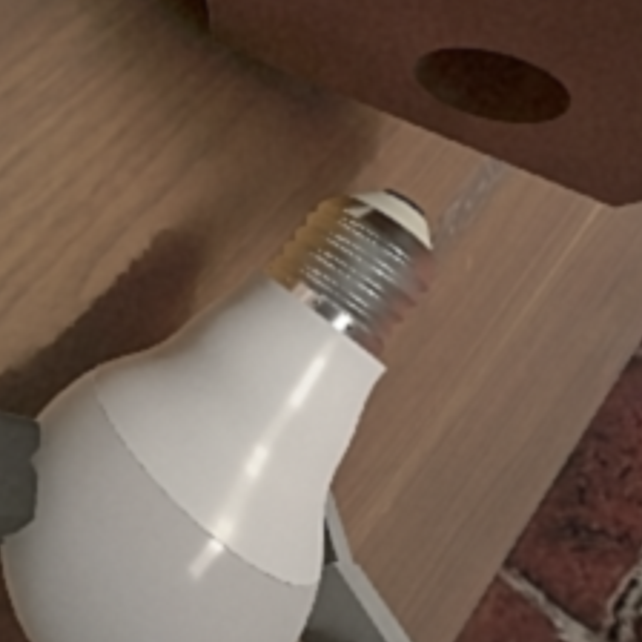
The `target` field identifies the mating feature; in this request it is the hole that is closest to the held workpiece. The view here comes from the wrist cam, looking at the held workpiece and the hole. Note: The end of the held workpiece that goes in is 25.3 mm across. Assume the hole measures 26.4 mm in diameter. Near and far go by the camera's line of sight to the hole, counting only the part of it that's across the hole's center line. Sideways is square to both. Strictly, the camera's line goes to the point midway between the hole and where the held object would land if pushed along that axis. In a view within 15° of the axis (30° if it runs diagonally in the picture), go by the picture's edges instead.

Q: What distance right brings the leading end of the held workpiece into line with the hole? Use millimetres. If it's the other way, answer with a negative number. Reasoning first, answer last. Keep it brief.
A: Leading end at (406, 200), hole at (486, 87)
Gap along the axis ≈ 24.3 mm
Pushed straight in, it lands at (460, 88)
Its miss has a component of 23.4 px left
Scale that way ≈ 5.84 px/mm
Offset = 23.4 / 5.84 = 4.0 mm
Final answer: 4.0
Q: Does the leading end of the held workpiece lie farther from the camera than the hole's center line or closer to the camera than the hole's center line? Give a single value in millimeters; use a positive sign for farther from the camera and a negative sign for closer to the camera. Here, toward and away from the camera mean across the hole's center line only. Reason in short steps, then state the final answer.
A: Leading end at (406, 200), hole at (486, 87)
Gap along the axis ≈ 24.3 mm
Pushed straight in, it lands at (460, 88)
Its miss has a component of 8.7 px farther from the camera
Scale that way ≈ 2.47 px/mm
Offset = 8.7 / 2.47 = 3.5 mm
Final answer: 3.5
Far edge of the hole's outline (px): (471, 114)
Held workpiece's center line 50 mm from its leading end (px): (244, 405)
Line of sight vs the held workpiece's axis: 75 degrees
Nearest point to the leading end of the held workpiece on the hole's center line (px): (430, 204)
